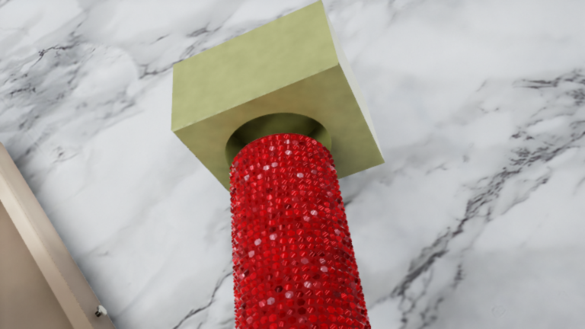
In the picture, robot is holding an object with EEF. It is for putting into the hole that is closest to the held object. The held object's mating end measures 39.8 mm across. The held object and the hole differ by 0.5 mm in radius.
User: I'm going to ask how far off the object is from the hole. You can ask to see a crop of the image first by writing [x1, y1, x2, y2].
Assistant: [150, 49, 430, 329]
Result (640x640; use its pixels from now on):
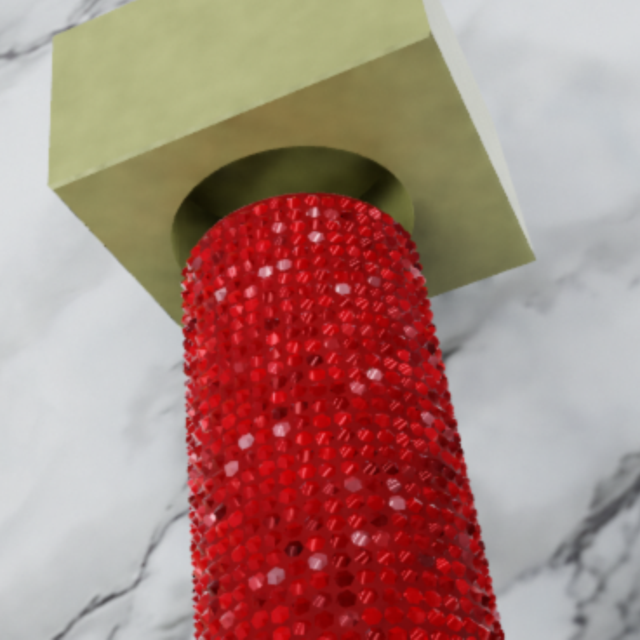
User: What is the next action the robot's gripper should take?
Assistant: Move the object 2.2 mm towards the camera. Then push it straight in.
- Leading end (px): (299, 266)
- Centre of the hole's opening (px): (293, 233)
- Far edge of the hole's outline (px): (304, 307)
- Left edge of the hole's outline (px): (172, 251)
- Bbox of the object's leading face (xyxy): [185, 188, 411, 336]
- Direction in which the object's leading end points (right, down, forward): [-0.11, -0.76, 0.64]
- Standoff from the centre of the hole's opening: 5.4 mm
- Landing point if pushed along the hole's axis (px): (296, 242)
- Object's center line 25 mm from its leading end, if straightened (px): (317, 392)
